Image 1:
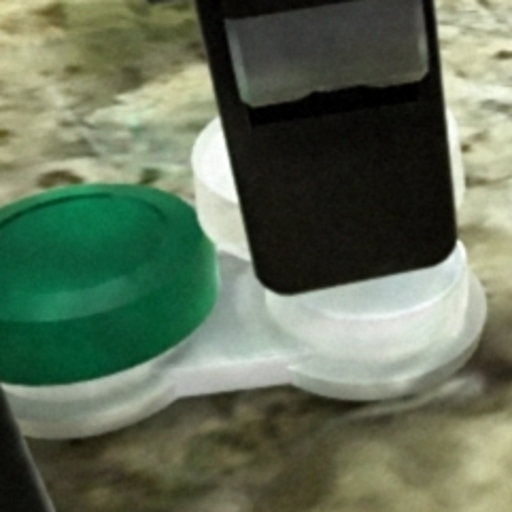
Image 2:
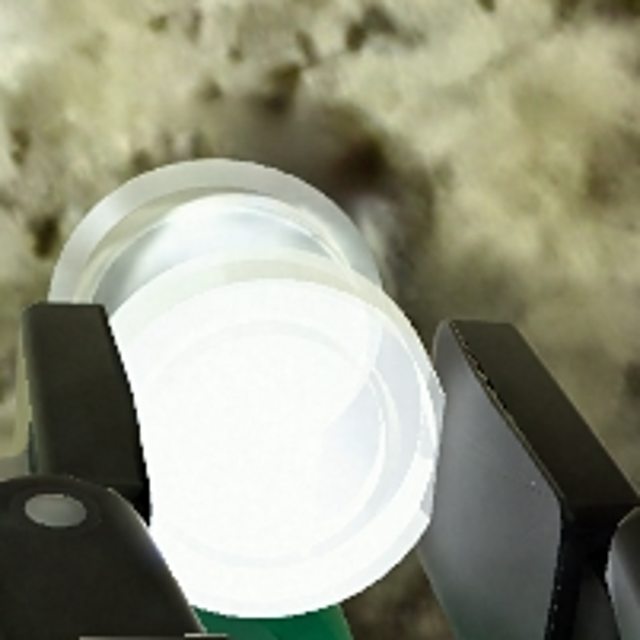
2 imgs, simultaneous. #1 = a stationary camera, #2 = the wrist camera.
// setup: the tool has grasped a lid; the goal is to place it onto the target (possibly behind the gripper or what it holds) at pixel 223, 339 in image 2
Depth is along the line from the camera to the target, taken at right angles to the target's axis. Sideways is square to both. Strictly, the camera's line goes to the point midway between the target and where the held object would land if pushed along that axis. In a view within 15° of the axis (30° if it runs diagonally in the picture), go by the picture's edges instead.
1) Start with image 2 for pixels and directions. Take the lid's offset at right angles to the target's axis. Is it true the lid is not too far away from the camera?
No
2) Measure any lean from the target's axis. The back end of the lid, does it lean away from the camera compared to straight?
Yes
